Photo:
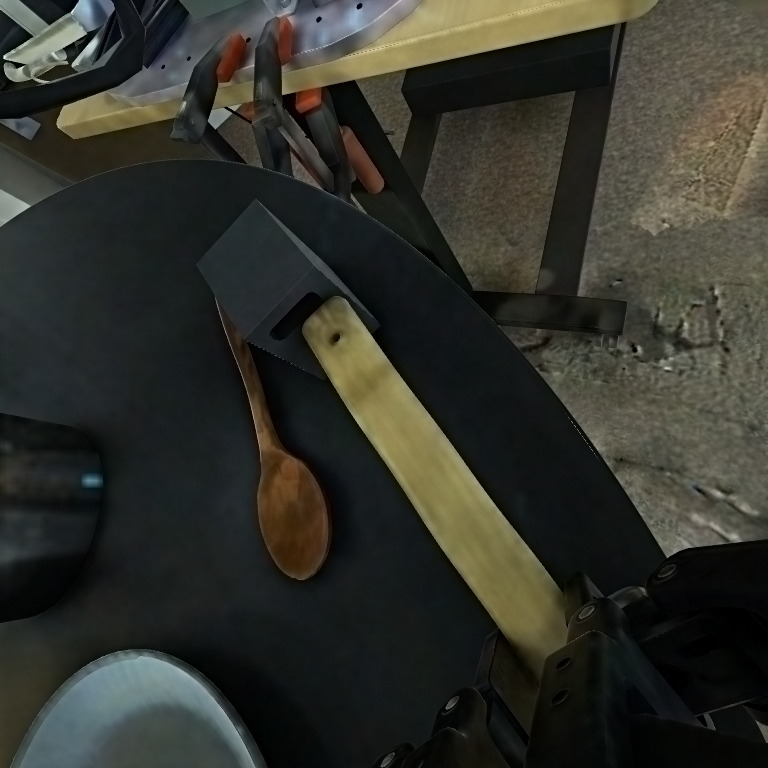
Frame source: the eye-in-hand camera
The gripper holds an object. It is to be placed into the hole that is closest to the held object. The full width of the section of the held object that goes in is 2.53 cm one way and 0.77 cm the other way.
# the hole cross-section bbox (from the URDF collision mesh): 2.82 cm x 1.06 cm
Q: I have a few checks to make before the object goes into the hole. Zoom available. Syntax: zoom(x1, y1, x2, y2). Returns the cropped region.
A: zoom(190, 230, 470, 510)
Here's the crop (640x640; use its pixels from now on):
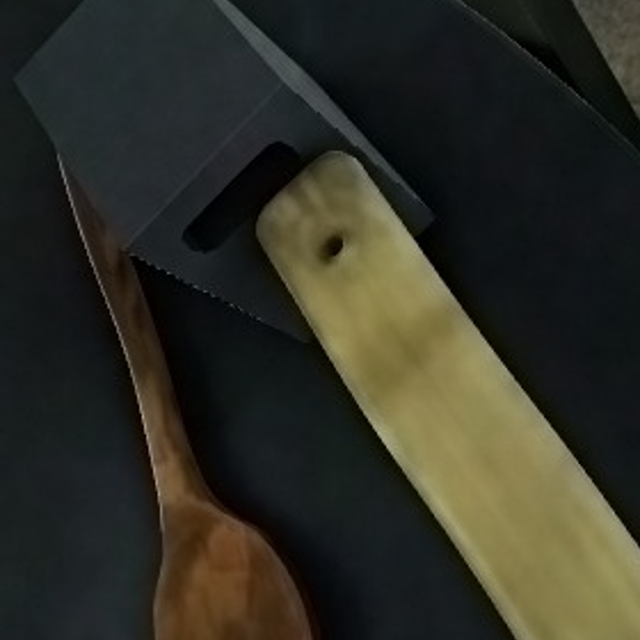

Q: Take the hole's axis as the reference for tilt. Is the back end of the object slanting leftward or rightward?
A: It slants leftward.

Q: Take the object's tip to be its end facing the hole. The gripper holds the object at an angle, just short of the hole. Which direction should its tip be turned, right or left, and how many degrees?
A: Left, 3.3 degrees

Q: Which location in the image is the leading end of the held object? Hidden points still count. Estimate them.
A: (297, 184)

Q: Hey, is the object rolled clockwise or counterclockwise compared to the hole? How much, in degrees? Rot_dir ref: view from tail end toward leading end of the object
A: Clockwise, 1.0 degrees

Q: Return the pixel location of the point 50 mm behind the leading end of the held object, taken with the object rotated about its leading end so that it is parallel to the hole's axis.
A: (438, 359)

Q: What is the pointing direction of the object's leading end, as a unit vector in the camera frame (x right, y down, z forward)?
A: [-0.51, -0.72, 0.48]

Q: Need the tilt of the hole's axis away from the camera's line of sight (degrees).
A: 47.4 degrees

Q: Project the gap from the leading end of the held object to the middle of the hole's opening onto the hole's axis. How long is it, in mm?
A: 2.5 mm

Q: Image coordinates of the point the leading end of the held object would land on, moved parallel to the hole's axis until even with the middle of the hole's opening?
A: (291, 177)

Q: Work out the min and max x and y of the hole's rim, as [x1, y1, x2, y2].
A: [182, 141, 299, 253]

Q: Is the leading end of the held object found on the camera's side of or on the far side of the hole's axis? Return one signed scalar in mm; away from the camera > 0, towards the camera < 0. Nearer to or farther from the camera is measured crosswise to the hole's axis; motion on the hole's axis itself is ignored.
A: 3.8

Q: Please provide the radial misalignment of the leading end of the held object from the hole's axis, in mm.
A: 11.0 mm
